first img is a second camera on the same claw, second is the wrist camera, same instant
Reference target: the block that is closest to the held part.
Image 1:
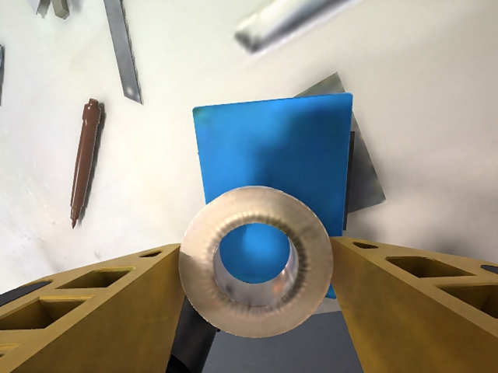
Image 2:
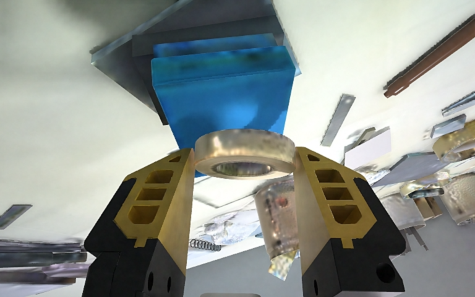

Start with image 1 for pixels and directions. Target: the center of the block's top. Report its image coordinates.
(269, 211)
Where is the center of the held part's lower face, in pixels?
(254, 249)
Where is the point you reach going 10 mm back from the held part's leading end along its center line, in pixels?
(255, 261)
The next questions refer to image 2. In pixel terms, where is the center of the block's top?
(231, 134)
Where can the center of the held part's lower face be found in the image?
(244, 146)
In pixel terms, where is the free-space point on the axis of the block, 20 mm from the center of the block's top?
(238, 162)
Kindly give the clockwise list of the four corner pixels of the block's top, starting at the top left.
(152, 86), (298, 62), (278, 162), (189, 180)
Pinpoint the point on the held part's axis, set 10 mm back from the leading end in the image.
(244, 164)
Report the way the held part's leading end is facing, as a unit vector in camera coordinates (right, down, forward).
[0.03, -0.95, 0.31]
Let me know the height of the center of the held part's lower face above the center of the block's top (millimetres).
16.4 mm
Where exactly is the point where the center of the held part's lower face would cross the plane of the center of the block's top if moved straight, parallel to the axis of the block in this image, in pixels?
(238, 123)
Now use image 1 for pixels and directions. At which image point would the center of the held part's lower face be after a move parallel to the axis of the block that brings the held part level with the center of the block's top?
(260, 229)
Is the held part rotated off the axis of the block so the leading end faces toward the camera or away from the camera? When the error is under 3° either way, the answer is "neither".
Away
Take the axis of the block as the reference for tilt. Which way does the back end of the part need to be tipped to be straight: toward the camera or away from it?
The back end needs to be tipped away from the camera.
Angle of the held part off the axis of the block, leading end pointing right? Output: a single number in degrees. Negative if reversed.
-9
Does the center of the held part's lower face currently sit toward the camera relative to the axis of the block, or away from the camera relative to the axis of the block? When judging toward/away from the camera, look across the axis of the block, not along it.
Away
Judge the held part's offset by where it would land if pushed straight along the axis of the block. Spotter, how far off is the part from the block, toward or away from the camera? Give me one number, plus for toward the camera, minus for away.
-10.9 mm
